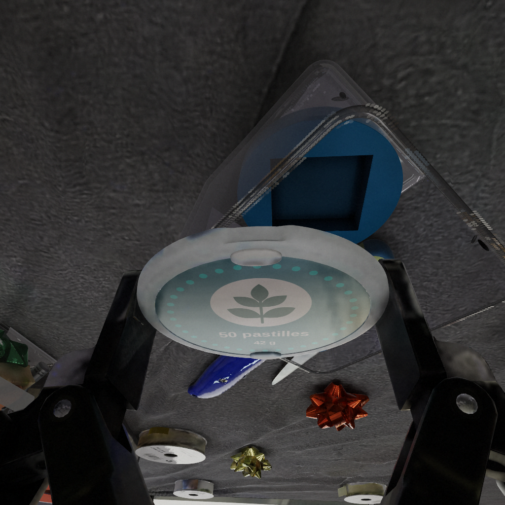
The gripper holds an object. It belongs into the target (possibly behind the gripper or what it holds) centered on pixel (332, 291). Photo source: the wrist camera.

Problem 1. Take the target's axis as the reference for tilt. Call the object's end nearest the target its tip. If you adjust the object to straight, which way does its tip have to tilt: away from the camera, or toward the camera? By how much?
Away from the camera, 8.5 degrees
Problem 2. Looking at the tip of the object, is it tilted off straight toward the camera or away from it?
Toward
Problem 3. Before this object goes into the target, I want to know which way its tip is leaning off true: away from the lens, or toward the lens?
Toward the lens
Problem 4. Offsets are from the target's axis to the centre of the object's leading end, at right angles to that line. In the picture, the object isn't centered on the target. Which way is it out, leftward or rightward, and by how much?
Leftward, 24 mm
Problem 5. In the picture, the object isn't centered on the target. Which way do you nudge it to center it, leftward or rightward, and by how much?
Rightward, 24 mm
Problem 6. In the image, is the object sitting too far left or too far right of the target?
Left
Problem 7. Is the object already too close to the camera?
Yes
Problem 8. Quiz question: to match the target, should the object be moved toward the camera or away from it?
Away from it
